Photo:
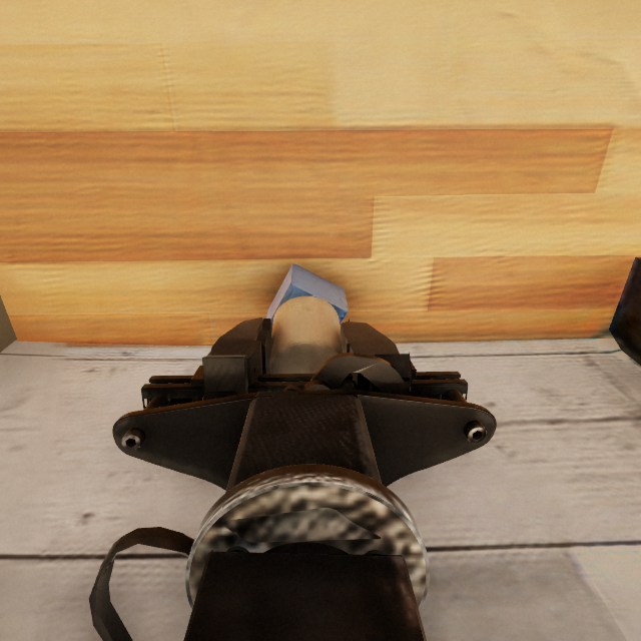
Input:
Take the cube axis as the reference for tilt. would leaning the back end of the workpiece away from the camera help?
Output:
no
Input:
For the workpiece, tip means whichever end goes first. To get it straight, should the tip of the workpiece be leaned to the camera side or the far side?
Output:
Lean it 10.9° to the far side.
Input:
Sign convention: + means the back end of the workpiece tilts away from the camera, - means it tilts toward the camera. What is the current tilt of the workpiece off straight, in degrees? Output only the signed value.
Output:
+10.9
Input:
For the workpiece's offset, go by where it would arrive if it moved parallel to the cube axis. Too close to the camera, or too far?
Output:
Too close.
